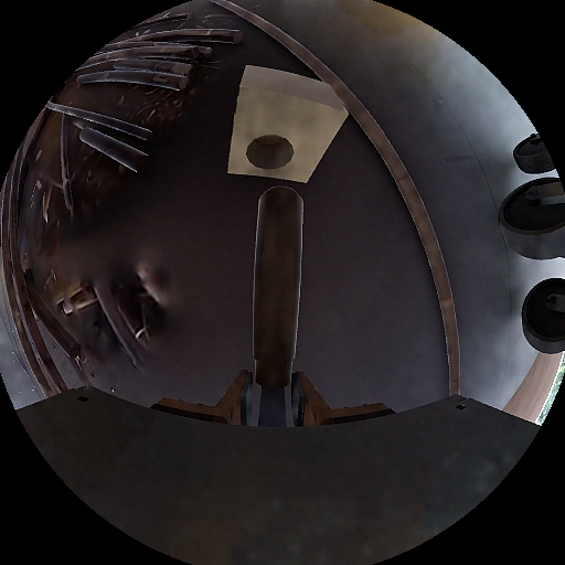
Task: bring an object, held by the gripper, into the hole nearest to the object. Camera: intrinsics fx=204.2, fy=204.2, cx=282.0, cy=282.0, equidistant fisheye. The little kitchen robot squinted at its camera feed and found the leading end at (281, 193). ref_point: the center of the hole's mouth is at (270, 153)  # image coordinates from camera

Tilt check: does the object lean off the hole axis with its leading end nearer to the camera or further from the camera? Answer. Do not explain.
nearer
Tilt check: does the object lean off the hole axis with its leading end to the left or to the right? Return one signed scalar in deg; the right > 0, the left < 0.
6.1
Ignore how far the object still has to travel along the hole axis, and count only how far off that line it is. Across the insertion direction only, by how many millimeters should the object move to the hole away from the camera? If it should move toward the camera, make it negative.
-16.0 mm
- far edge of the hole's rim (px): (271, 169)
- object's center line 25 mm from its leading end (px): (279, 227)
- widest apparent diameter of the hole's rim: 48 px
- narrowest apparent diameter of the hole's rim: 34 px
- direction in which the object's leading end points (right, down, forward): [0.04, -0.99, 0.12]
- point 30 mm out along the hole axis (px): (271, 184)
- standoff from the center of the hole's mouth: 25.1 mm
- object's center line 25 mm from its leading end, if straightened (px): (283, 225)
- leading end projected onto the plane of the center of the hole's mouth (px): (279, 168)
